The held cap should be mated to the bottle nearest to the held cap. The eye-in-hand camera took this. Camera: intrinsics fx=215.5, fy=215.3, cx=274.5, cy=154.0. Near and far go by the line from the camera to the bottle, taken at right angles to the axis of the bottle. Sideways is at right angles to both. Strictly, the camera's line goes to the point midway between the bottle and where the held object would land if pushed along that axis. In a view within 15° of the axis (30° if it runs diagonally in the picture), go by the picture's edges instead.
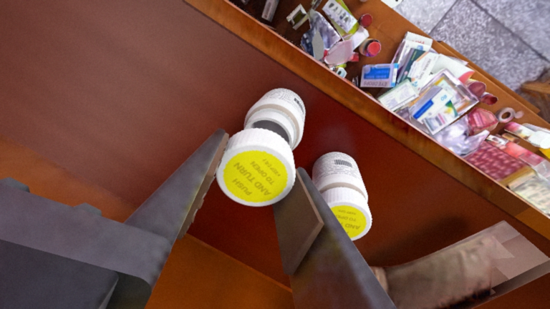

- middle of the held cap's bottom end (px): (257, 161)
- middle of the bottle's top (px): (266, 142)
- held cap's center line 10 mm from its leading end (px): (256, 172)
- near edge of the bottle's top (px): (277, 120)
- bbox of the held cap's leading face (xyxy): [221, 128, 293, 188]
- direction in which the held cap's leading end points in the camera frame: [-0.01, -0.51, 0.86]
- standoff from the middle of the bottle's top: 2.1 cm
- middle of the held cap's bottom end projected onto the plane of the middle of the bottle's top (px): (265, 144)
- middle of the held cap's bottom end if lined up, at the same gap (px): (258, 158)
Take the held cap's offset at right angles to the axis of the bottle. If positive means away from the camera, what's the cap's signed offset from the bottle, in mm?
+2 mm
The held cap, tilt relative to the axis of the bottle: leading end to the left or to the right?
left
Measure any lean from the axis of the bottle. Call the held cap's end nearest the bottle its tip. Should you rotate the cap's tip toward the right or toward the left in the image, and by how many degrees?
Toward the right, 10°
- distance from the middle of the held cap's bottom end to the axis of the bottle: 0.2 cm
